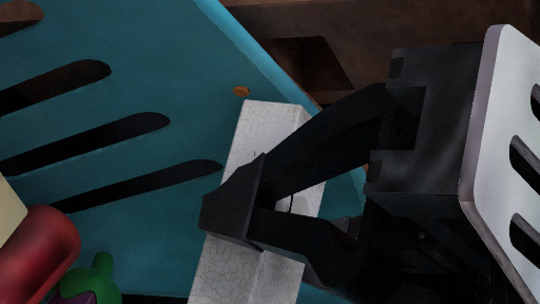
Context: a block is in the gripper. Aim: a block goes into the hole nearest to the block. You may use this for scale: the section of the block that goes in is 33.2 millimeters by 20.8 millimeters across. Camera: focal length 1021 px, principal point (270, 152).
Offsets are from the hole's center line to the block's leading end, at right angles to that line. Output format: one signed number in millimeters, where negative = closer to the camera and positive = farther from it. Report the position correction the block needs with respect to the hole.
-3.0
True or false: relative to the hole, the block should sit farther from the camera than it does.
False
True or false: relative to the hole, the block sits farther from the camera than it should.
True
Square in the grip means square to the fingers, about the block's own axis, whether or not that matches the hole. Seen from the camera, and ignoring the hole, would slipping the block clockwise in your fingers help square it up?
No
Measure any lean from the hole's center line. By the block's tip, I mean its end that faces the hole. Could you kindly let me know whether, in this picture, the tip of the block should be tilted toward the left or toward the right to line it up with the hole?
The tip should be tilted toward the left.
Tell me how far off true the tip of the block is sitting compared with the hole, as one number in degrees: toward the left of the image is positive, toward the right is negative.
-3°
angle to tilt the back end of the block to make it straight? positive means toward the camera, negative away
+9°
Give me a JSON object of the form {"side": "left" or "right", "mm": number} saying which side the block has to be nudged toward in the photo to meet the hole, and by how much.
{"side": "right", "mm": 2.4}
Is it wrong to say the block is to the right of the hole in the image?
Yes
